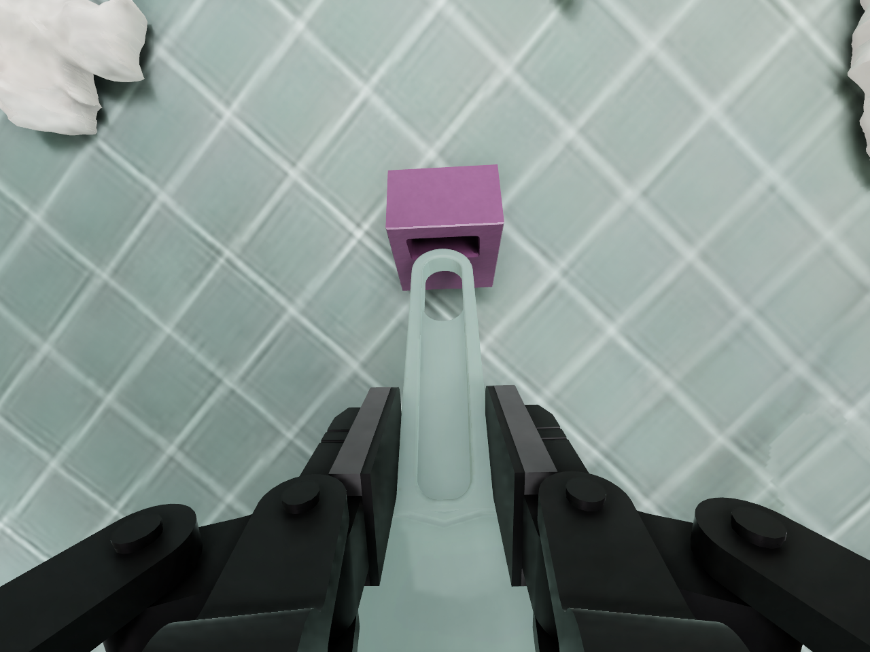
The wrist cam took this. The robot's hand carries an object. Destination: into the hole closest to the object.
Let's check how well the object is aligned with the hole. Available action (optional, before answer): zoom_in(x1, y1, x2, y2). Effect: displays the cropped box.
zoom_in(310, 180, 590, 460)
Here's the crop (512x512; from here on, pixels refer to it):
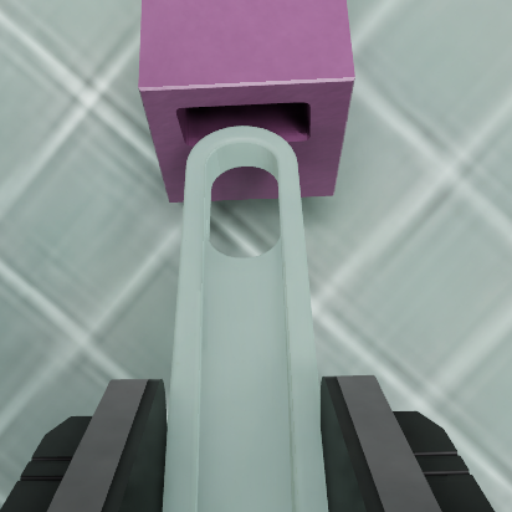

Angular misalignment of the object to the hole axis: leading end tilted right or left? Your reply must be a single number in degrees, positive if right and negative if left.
1

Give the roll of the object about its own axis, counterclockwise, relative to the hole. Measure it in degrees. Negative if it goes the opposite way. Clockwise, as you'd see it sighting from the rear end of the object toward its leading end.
-1

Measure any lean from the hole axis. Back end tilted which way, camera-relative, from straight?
Toward the camera.

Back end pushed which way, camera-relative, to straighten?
Away from the camera.

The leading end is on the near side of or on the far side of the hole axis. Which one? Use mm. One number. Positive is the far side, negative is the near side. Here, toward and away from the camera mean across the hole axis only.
2.6

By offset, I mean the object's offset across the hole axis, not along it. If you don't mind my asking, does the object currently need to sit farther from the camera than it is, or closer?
closer

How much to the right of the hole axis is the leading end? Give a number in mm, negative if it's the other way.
-0.2
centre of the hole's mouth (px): [245, 125]
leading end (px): [244, 138]
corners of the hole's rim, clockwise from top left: [175, 108], [312, 101], [309, 140], [183, 146]
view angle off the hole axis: 55 degrees
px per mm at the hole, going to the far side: 3.1
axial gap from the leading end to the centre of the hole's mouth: 1.1 mm
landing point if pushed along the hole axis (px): [244, 133]
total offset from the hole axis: 2.7 mm
